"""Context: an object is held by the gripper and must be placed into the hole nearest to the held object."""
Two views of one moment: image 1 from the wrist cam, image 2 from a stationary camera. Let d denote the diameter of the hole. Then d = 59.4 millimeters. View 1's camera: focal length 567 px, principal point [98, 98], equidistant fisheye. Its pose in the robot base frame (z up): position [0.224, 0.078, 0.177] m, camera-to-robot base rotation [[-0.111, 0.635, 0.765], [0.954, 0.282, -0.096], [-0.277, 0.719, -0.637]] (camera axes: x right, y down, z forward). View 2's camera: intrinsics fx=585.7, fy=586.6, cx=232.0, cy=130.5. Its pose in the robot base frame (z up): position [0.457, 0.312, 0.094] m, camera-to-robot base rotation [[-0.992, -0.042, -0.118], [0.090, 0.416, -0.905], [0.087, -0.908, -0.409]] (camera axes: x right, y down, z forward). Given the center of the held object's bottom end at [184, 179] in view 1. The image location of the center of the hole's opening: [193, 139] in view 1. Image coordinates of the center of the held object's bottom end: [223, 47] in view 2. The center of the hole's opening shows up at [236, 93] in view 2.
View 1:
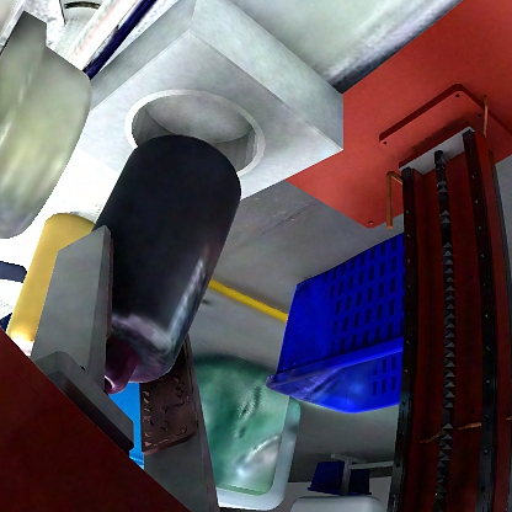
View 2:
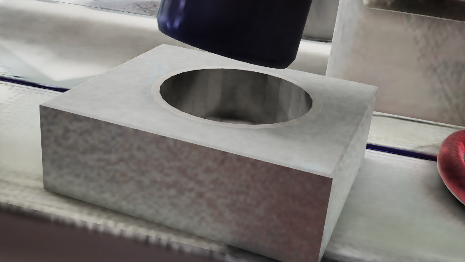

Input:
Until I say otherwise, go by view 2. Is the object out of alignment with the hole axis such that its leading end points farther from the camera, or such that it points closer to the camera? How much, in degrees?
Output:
10° closer

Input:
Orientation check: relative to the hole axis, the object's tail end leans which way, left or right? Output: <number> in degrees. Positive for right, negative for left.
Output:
+12

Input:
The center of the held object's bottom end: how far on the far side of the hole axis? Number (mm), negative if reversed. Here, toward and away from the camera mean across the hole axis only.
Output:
-1.4

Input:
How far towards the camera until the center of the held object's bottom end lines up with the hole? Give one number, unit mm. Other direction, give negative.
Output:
-1.4
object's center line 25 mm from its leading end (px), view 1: [168, 216]
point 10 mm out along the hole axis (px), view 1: [190, 156]
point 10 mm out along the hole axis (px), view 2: [238, 68]
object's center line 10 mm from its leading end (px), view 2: [230, 21]
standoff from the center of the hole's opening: 18.3 mm
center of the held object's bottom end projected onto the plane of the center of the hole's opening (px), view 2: [219, 92]
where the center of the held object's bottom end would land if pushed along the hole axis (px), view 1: [191, 148]

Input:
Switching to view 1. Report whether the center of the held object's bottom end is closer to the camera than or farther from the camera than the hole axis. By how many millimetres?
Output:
6.7 mm farther

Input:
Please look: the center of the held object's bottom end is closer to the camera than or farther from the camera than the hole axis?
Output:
farther
